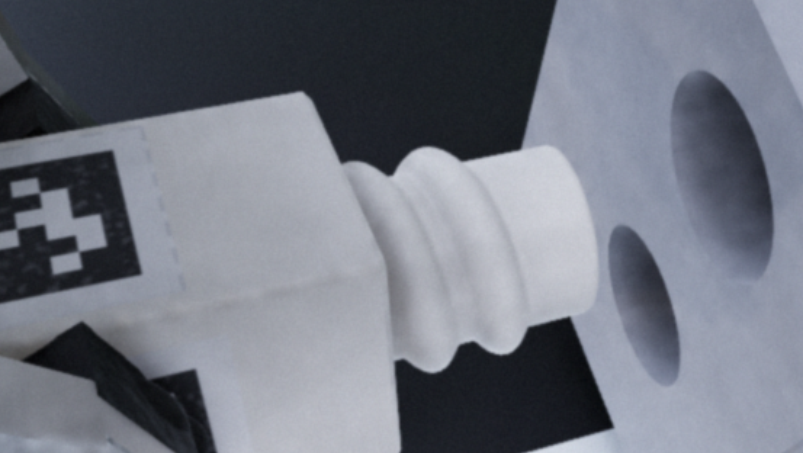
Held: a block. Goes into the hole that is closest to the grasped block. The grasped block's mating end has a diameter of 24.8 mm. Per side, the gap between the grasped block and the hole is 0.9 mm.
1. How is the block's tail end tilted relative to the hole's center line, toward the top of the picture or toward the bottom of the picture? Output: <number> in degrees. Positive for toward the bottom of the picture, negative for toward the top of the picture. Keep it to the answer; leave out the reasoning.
-3

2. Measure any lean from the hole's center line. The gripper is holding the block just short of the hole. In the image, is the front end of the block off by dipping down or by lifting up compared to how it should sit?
down

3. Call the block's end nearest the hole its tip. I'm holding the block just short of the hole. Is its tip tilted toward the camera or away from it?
Away from the camera.

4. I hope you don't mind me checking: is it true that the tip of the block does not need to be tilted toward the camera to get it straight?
No
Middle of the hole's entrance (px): (718, 179)
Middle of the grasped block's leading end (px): (566, 229)
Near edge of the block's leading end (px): (595, 221)
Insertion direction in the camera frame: [0.91, -0.30, 0.28]
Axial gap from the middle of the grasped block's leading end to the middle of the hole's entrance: 20.1 mm
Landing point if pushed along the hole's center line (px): (718, 185)
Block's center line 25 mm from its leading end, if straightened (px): (360, 289)
